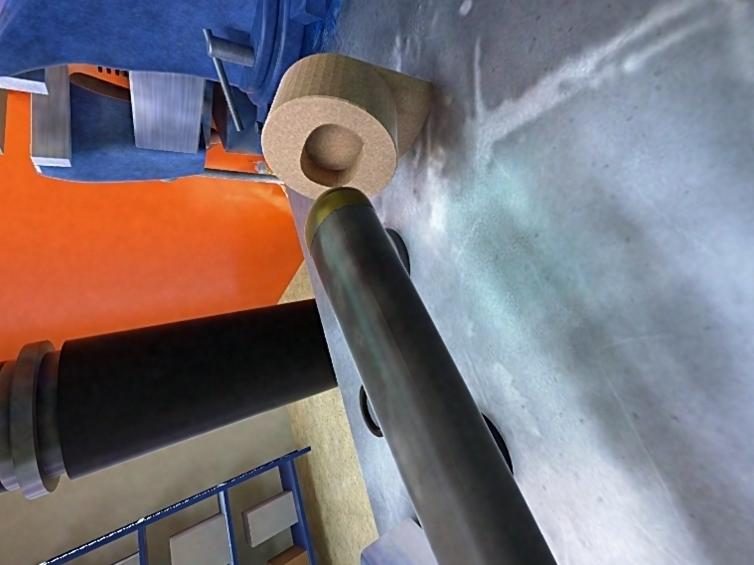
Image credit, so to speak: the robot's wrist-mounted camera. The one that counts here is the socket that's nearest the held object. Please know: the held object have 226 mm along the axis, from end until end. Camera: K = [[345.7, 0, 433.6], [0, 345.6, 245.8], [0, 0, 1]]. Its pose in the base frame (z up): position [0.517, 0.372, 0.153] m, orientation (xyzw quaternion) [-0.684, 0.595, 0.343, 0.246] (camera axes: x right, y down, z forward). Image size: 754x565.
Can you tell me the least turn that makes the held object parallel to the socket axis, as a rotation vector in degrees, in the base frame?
[-18, 14, -7]

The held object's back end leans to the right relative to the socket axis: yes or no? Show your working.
Leading end at (333, 213)
50 mm back along its center line: (389, 334)
If it were straight, that would be at (315, 347)
The difference has a component of 72.0 px to the right
At about 3.6 px/mm, that's 72.0 / 3.6 = 20.0 mm
Its back end leans asin(20.0 / 50) = 24° that way, so its leading end points to the left
So: yes

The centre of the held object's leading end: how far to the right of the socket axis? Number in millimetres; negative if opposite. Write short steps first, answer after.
Leading end at (333, 213), socket at (332, 158)
Gap along the axis ≈ 28.1 mm
Pushed straight in, it lands at (339, 162)
Its miss has a component of 8.0 px to the right
Scale that way ≈ 2.59 px/mm
Offset = 8.0 / 2.59 = 3.1 mm
So: 3.1

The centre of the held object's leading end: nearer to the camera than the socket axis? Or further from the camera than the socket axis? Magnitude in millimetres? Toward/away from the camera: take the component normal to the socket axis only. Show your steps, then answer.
Leading end at (333, 213), socket at (332, 158)
Gap along the axis ≈ 28.1 mm
Pushed straight in, it lands at (339, 162)
Its miss has a component of 2.9 px further from the camera
Scale that way ≈ 1.94 px/mm
Offset = 2.9 / 1.94 = 1.5 mm
So: further, 1.5 mm

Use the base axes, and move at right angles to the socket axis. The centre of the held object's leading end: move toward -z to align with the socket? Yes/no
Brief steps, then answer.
Move to the right ≈ -3.1 mm, along [-0.13, -0.41, -0.90]
Move further from the camera ≈ -1.5 mm, along [-0.73, 0.65, -0.19]
z: -3.1 × -0.9 + -1.5 × -0.19 = 3.1 mm
So: no

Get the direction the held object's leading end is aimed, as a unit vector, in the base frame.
[0.63, 0.78, 0.00]
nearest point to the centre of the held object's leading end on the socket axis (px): (324, 208)
